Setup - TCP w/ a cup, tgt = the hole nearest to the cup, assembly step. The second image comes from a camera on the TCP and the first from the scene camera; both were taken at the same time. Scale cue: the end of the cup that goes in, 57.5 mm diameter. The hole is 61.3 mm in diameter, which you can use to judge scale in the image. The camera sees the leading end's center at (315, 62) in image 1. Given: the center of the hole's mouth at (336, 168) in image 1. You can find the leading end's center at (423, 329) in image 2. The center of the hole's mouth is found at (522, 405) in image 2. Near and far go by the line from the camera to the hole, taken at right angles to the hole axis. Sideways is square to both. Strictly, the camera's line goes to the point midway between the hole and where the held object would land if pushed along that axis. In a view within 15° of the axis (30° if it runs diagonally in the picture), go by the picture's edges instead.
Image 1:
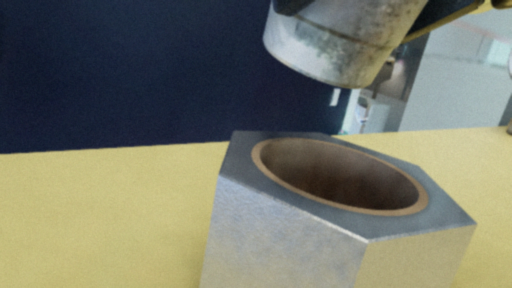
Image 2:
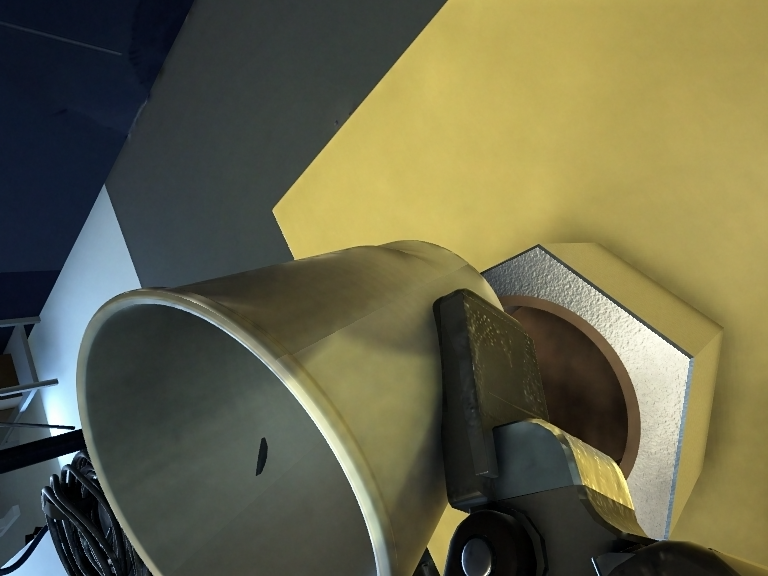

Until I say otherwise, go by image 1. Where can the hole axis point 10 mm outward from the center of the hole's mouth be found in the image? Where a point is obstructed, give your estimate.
(343, 144)
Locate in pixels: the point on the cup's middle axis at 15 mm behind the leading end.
(330, 27)
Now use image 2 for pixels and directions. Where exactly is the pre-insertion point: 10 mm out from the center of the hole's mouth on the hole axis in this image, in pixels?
(507, 414)
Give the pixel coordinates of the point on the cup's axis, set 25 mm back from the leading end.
(372, 369)
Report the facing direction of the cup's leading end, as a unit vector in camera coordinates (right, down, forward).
[0.52, -0.29, 0.81]
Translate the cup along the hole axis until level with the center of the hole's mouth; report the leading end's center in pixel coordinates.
(489, 314)
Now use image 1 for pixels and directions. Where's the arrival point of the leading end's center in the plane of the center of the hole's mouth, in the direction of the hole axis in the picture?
(296, 141)
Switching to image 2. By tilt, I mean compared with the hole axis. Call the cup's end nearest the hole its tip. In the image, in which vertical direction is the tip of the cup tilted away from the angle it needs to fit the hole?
Up
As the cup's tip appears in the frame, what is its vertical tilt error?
Tip tilted up
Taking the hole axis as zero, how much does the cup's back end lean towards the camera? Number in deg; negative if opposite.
1
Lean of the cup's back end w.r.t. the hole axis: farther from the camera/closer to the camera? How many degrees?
1° closer
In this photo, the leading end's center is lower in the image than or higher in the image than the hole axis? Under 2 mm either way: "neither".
higher
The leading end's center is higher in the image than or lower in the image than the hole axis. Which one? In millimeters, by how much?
29.4 mm higher
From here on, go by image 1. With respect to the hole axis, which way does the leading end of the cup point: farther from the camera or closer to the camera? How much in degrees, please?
10° farther
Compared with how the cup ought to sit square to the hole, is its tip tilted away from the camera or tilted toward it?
Away from the camera
